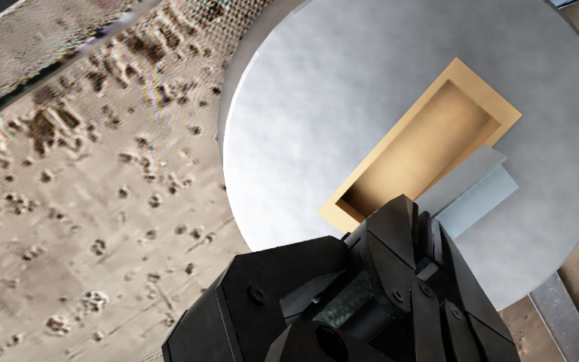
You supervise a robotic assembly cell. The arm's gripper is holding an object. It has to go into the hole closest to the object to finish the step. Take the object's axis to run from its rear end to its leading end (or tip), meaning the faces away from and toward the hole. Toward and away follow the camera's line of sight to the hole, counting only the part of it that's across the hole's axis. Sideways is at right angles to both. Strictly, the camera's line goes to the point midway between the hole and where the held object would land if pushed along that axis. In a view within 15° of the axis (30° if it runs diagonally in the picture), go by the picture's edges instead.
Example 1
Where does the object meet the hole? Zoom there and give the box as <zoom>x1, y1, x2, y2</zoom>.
<zoom>249, 0, 579, 330</zoom>
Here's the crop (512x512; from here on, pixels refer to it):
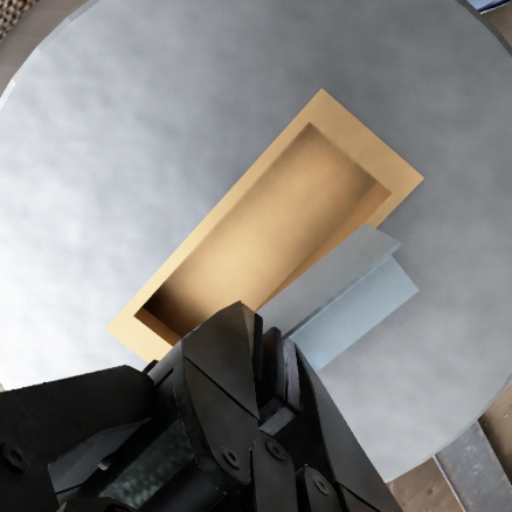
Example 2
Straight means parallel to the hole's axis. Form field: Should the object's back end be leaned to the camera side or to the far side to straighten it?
The back end should be leaned 2° to the far side.
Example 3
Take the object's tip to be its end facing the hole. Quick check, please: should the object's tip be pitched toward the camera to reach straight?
Yes
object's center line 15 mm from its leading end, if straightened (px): [309, 368]
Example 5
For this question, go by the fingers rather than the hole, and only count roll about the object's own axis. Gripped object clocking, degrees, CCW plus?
-10°
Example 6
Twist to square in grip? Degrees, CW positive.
-10°
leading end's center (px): [293, 335]
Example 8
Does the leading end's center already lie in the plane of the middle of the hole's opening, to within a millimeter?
no
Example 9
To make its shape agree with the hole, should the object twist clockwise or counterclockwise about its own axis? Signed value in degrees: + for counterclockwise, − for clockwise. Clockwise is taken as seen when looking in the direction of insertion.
+10
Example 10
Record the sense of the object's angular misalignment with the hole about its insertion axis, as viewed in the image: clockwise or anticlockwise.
clockwise
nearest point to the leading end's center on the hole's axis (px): [271, 281]
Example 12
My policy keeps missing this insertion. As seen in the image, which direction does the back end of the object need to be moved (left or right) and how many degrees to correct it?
Left, 7 degrees
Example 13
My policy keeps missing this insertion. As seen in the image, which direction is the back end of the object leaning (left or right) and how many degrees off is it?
Right, 7 degrees
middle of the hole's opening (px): [259, 256]
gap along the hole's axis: 15.4 mm
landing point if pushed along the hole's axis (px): [279, 307]
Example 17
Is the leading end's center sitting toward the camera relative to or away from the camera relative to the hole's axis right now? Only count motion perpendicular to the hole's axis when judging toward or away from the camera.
away
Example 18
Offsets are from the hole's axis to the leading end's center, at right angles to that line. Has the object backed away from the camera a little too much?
Yes
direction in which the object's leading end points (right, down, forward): [-0.05, -0.24, 0.97]
